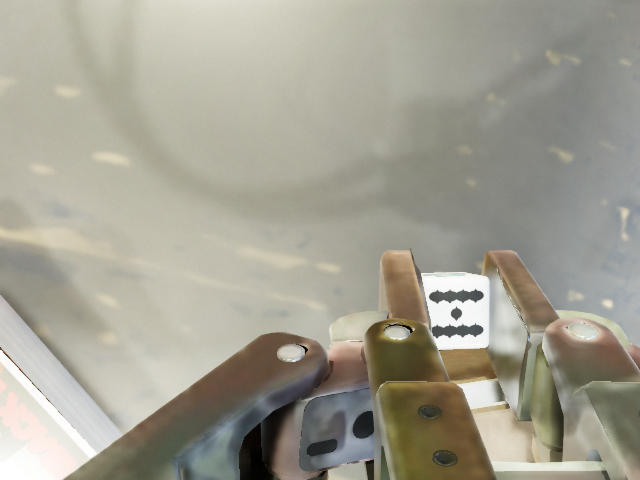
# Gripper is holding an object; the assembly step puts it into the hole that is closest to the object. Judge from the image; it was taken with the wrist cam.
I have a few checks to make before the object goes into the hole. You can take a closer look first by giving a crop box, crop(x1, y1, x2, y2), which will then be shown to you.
crop(370, 240, 570, 440)
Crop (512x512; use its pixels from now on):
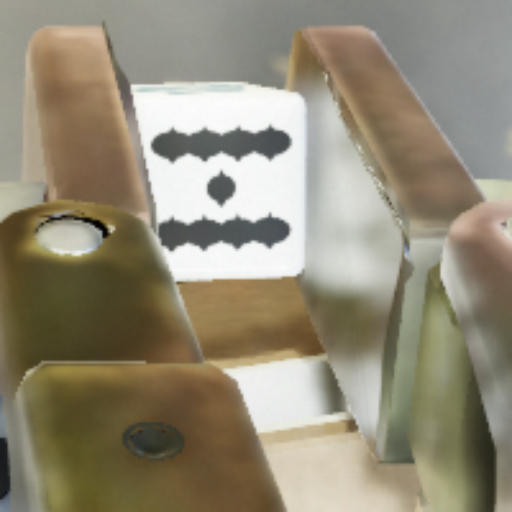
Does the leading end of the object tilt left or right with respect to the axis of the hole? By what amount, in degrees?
left, 8°
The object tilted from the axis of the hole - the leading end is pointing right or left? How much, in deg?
left, 8°
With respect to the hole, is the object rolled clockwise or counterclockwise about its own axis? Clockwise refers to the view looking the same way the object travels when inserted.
counterclockwise
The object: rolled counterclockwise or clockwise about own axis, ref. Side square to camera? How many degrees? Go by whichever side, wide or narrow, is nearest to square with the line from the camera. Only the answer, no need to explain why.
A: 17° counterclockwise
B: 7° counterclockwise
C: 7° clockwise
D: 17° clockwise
A
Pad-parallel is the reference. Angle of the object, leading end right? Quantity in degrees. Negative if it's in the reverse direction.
1
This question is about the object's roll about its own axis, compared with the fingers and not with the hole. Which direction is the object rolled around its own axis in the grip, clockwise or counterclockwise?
counterclockwise
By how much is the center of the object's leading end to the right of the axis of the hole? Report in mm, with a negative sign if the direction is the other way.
-4.1
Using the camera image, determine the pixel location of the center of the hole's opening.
(260, 396)
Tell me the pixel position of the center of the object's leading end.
(192, 266)
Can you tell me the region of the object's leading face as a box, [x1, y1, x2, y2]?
[83, 250, 310, 285]
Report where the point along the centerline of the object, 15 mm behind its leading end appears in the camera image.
(191, 97)
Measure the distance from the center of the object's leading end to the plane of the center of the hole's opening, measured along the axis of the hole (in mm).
12.3 mm
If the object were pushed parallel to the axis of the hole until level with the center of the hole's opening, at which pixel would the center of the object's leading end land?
(213, 402)
